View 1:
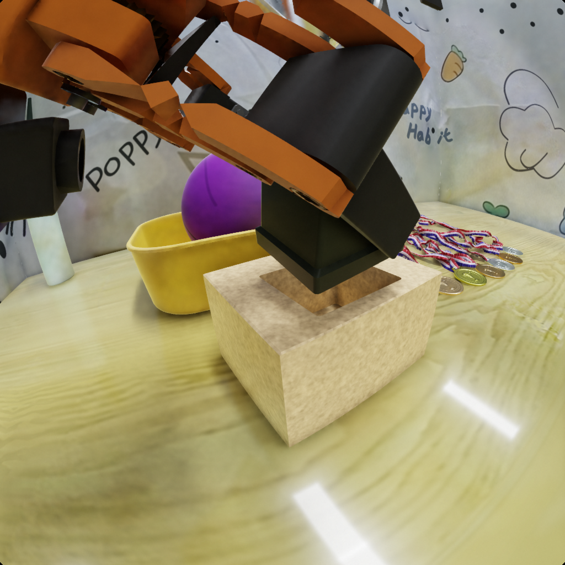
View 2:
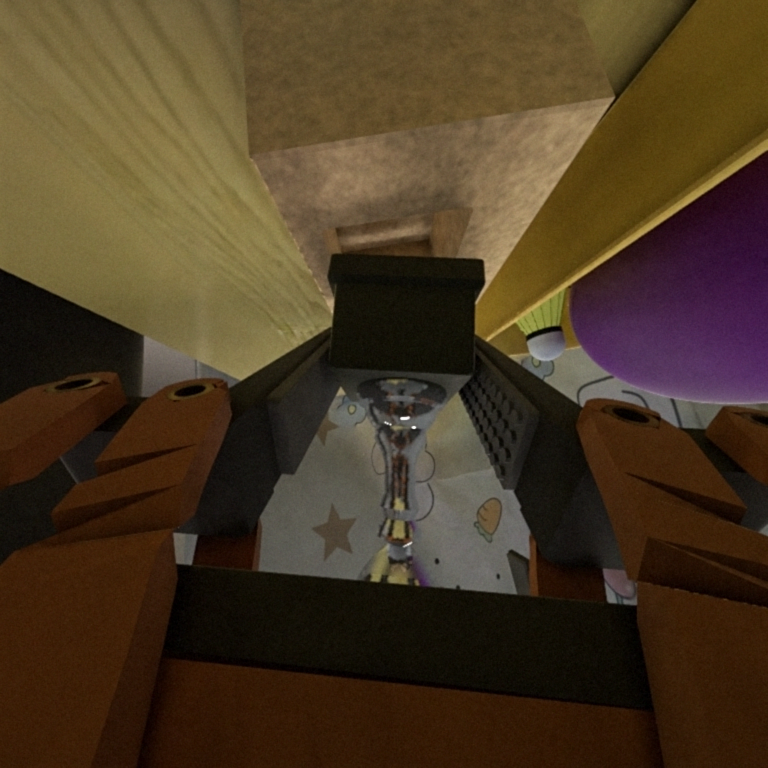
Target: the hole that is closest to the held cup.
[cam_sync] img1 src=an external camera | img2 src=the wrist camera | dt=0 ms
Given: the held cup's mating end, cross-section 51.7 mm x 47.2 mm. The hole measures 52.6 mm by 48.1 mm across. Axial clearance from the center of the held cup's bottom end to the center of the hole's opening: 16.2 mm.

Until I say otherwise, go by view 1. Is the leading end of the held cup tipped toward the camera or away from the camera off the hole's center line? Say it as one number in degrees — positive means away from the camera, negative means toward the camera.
14
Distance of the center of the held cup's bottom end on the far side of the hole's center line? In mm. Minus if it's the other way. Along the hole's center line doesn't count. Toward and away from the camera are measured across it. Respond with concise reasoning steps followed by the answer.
View 1: leading end at (329, 244), hole at (330, 277)
View 2: leading end at (402, 307), hole at (396, 271)
Let g be the gap along the axis, d the offset away from view 1's camera, and s the offset to the right in view 1
s ≈ 0.0 mm
In view 1 it looks 14.8 mm out along the axis: 0.91 g + 0.41 d = 14.8
In view 2 it looks 0.0 mm across the axis (right is positive): 0.67 d - 0.74 s = 0.0
Solving: g = 16.3 mm, d = 0.0 mm
Final answer: 0.0
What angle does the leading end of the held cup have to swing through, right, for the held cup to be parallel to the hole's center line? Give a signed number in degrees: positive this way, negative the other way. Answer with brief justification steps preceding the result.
Leading end at (329, 244)
50 mm back along its center line: (330, 133)
If it were straight, that would be at (326, 132)
The difference has a component of 3.9 px right
At about 2.52 px/mm, that's 3.9 / 2.52 = 1.5 mm
Its back end leans asin(1.5 / 50) = 2° that way, so its leading end points left
Final answer: 2
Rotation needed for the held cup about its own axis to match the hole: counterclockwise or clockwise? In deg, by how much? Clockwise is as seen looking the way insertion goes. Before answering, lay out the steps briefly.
Across its leading end, its midline runs from (281, 264) to (368, 228)
Matched to the hole, that would run from (282, 265) to (367, 228)
So it's rolled about 1° clockwise
Final answer: counterclockwise, 1 degree
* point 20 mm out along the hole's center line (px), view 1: (329, 236)
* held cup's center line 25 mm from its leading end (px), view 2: (399, 365)
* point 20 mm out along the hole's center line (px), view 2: (403, 316)
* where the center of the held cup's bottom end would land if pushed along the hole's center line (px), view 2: (396, 271)
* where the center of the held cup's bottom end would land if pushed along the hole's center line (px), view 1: (329, 277)
